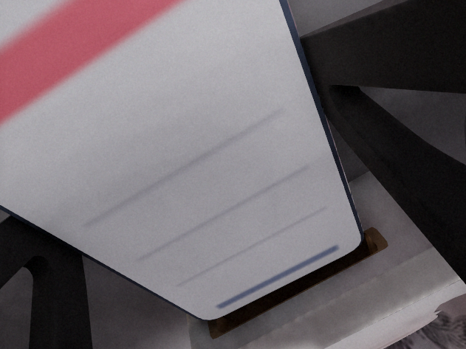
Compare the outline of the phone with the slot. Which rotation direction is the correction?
Counterclockwise

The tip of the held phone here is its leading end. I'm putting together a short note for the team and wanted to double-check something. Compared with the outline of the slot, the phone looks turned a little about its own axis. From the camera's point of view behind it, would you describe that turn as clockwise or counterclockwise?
Clockwise

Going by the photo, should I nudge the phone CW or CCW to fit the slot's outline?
Nudge it 1.9° CCW.

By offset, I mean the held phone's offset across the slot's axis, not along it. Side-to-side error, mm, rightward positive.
-3 mm

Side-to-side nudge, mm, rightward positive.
3 mm

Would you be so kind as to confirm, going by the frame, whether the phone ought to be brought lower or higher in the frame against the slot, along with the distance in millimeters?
Lower, 1 mm

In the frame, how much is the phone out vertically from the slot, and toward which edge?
1 mm, toward the top edge
